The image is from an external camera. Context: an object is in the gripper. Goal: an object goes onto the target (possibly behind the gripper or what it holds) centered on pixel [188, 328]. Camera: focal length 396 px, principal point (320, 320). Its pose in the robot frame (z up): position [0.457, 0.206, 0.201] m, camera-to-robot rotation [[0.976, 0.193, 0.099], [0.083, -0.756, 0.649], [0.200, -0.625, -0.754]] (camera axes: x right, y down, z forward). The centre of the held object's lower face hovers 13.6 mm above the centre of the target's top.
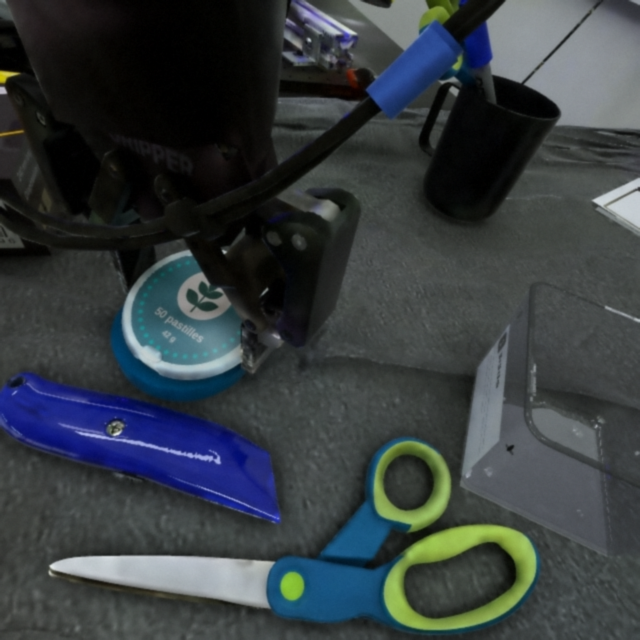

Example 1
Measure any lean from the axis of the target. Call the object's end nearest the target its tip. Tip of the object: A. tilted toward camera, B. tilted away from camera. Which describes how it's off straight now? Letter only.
B

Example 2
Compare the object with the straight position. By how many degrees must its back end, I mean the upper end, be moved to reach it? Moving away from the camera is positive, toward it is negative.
+10°

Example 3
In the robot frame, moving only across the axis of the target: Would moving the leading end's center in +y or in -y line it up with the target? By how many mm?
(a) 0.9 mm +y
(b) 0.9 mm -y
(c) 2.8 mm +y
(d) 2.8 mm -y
d

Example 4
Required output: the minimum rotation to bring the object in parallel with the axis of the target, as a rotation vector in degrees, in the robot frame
[-14, 9, 0]

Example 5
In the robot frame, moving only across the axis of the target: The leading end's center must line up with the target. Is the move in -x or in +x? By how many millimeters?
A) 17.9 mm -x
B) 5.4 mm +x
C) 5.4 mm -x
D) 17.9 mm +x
C

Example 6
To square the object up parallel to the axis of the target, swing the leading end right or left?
left

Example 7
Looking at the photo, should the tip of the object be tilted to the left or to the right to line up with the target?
To the left.

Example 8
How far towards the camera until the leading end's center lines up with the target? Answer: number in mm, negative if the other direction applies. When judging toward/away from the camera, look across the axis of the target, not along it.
0.9

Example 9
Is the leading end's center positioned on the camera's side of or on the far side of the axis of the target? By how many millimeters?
0.9 mm to the far side

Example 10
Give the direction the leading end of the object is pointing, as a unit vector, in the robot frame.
[0.16, 0.24, -0.96]

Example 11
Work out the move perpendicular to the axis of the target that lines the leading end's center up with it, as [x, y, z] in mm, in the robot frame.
[-5.4, -2.8, 0.0]

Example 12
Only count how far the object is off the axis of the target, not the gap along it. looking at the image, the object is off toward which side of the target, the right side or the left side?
the right side

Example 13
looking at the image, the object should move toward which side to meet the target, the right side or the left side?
the left side

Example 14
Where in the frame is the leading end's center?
(198, 310)

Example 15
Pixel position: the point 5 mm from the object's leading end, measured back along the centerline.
(196, 306)

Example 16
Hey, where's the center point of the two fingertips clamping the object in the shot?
(200, 329)

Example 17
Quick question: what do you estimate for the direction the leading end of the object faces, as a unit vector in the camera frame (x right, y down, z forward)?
[-0.02, 0.45, 0.89]

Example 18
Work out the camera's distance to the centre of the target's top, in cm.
23.3 cm

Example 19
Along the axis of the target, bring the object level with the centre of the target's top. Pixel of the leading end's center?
(199, 326)

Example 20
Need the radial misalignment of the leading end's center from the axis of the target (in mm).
6.1
